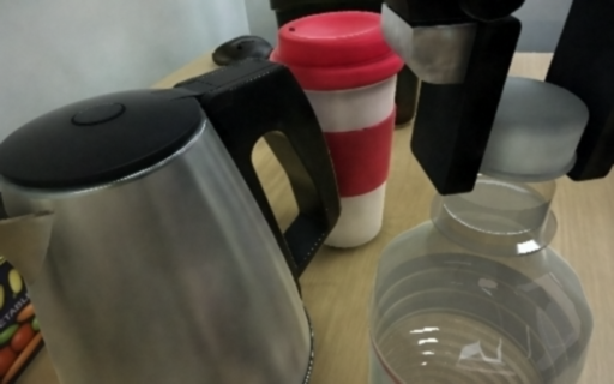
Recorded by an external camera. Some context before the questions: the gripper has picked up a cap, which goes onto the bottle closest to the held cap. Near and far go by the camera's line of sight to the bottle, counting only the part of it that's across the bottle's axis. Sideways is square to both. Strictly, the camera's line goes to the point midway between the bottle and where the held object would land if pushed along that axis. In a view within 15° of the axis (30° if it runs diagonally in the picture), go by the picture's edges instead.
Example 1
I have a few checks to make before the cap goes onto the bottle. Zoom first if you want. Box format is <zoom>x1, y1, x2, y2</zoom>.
<zoom>390, 70, 610, 290</zoom>
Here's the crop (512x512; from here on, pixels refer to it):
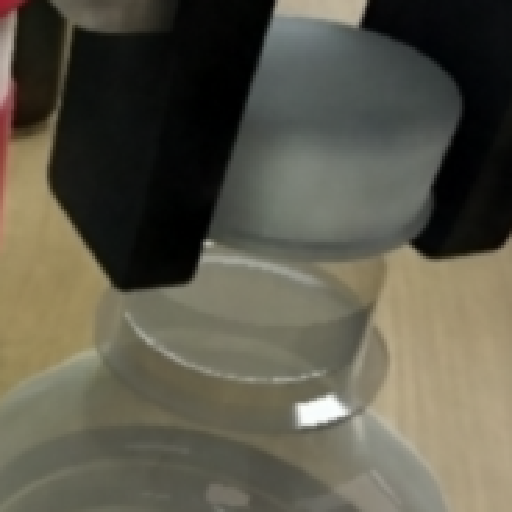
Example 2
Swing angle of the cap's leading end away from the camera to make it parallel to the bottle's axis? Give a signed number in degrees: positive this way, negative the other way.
-0.8
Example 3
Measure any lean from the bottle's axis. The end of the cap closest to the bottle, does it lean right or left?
It leans left.
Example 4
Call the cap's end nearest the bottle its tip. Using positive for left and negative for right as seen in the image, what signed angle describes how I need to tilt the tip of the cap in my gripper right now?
-5.0°
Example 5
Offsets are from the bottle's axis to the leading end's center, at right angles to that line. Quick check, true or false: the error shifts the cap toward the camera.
False
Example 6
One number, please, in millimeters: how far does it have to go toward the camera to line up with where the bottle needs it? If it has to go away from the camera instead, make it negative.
+2.2 mm
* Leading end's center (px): [267, 177]
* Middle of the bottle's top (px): [240, 306]
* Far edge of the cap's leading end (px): [281, 113]
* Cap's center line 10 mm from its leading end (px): [296, 88]
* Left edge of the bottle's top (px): [121, 283]
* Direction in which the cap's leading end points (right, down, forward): [0.02, 0.78, 0.63]
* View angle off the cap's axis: 60.5 deg
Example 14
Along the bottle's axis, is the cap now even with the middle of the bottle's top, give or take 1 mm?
No
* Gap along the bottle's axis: 15.1 mm
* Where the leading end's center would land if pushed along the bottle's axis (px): [241, 294]
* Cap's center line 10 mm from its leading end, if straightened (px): [287, 87]
